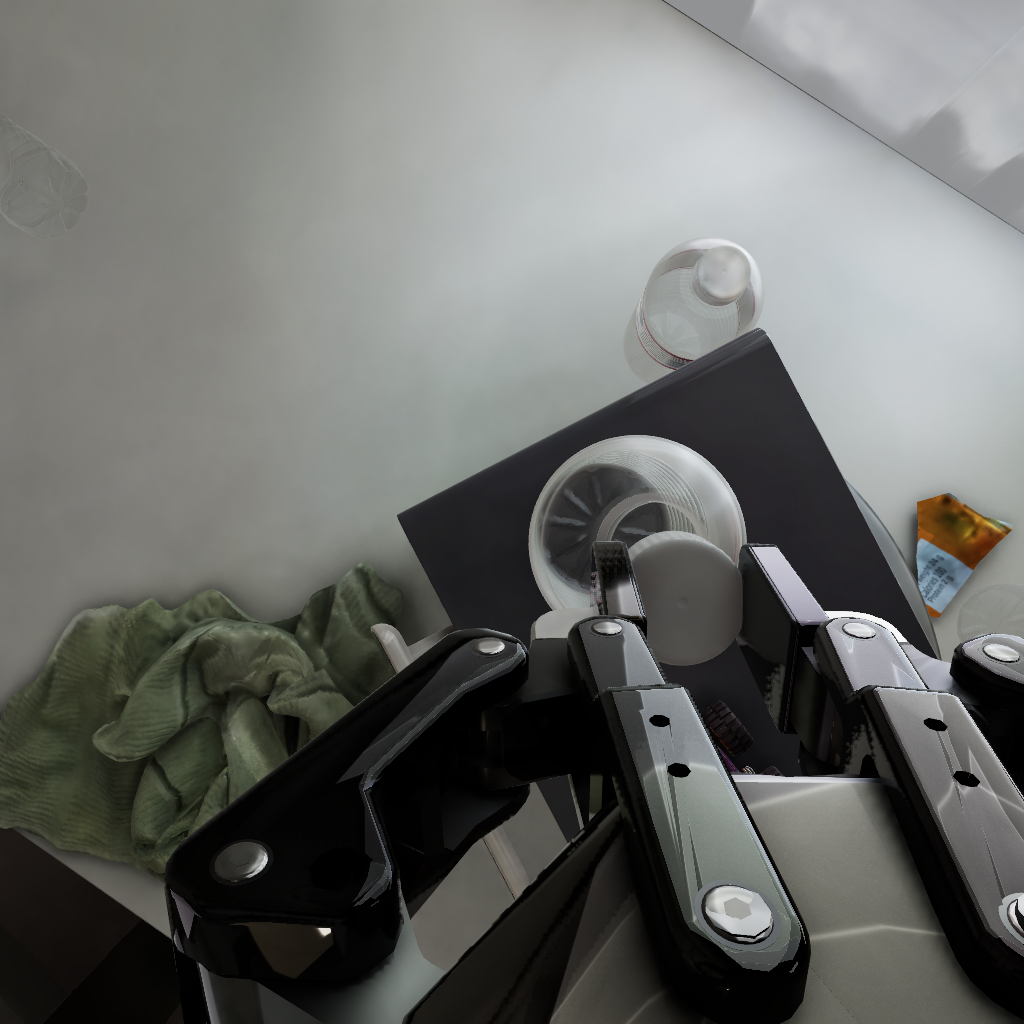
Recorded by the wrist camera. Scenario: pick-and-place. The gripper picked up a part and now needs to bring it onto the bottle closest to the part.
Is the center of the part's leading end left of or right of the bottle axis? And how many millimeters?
1.0 mm right
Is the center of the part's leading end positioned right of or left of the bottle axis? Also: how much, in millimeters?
1.0 mm right
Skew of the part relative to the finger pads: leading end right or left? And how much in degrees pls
0°
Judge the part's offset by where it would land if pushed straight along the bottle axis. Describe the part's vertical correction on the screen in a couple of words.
Move it up
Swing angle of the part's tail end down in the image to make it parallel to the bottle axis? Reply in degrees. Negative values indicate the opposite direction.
-2
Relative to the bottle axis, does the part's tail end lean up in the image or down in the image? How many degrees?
2° down
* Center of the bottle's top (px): (652, 548)
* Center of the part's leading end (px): (672, 592)
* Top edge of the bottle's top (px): (652, 492)
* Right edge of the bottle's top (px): (709, 549)
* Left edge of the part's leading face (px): (610, 592)
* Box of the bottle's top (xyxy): [596, 492, 709, 604]
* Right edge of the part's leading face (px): (735, 593)
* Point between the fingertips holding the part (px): (678, 583)
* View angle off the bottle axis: 9°
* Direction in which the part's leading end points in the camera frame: [0.05, -0.06, 1.00]
